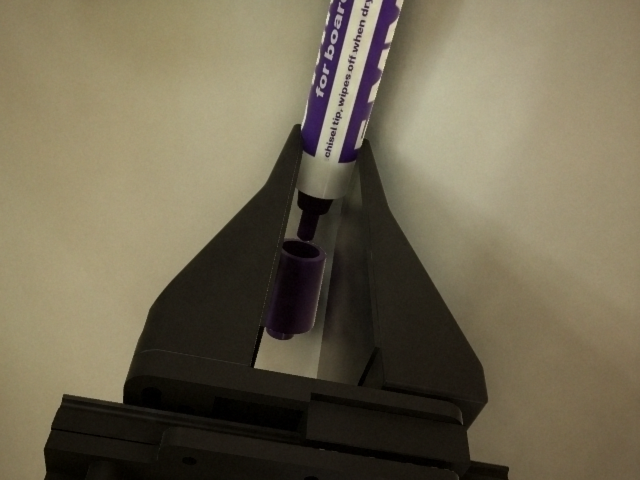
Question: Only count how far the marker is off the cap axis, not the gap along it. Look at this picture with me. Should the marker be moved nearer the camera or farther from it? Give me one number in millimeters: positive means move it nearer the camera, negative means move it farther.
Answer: +3.3 mm

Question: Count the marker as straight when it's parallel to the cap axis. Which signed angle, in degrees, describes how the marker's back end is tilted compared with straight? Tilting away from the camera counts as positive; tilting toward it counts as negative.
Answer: -10°
